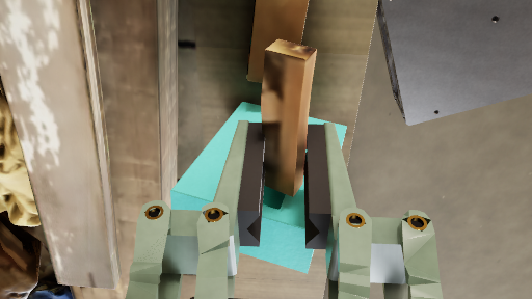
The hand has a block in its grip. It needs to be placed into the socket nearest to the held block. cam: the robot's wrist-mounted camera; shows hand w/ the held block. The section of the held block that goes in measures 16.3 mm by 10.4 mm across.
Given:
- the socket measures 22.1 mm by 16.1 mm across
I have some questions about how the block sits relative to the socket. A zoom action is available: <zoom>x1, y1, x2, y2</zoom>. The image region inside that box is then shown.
<zoom>200, 60, 410, 270</zoom>
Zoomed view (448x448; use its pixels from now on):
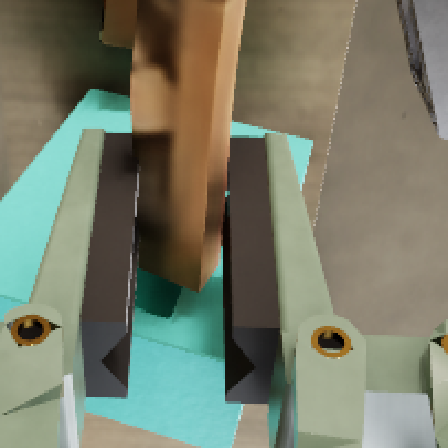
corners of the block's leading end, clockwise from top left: [159, 240], [221, 266], [199, 296], [135, 268]
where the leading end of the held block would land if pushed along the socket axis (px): [175, 287]
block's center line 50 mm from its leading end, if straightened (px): [211, 64]
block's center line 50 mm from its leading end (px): [185, 81]
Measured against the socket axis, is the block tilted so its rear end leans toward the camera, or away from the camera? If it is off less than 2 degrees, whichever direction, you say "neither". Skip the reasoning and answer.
toward
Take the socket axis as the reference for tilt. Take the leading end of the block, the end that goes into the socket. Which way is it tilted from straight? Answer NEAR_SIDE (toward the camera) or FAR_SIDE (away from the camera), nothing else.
FAR_SIDE
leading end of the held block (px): [178, 267]
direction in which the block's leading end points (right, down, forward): [0.00, 0.75, 0.67]
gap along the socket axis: 5.8 mm
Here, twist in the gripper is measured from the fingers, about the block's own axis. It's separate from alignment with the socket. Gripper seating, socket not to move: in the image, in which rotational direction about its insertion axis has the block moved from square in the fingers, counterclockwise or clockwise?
Clockwise
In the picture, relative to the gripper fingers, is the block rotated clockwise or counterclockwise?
It's rotated clockwise.
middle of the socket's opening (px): [132, 283]
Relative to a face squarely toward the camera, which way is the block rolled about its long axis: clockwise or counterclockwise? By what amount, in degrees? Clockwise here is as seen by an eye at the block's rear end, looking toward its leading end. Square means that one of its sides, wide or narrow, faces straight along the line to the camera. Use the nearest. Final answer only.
clockwise, 28 degrees
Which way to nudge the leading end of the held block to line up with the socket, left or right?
left
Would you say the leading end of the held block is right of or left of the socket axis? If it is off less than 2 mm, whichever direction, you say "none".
right
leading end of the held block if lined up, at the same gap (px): [135, 264]
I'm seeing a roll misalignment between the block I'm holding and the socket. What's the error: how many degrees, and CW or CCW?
14° CW
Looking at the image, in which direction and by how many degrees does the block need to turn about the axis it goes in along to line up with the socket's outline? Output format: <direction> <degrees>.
counterclockwise 14
